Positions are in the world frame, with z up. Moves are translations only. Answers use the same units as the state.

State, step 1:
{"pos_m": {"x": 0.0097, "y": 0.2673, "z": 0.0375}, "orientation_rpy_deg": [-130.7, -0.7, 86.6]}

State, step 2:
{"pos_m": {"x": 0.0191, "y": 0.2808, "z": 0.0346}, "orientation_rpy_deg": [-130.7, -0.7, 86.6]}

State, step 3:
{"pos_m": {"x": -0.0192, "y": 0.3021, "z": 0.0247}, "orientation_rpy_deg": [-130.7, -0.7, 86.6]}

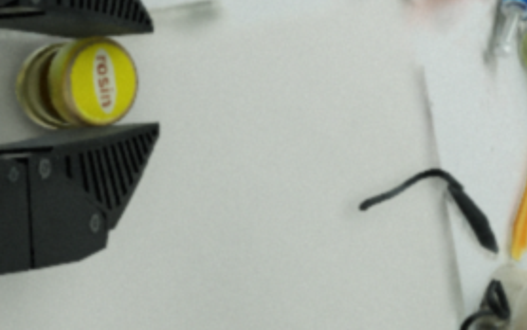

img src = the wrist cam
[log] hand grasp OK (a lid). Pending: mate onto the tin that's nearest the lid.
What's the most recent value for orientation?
[-130.7, -0.7, 86.6]

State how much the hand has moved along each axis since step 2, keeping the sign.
{"x": -0.0383, "y": 0.0213, "z": -0.0099}

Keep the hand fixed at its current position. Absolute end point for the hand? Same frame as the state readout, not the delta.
{"x": -0.0192, "y": 0.3021, "z": 0.0247}
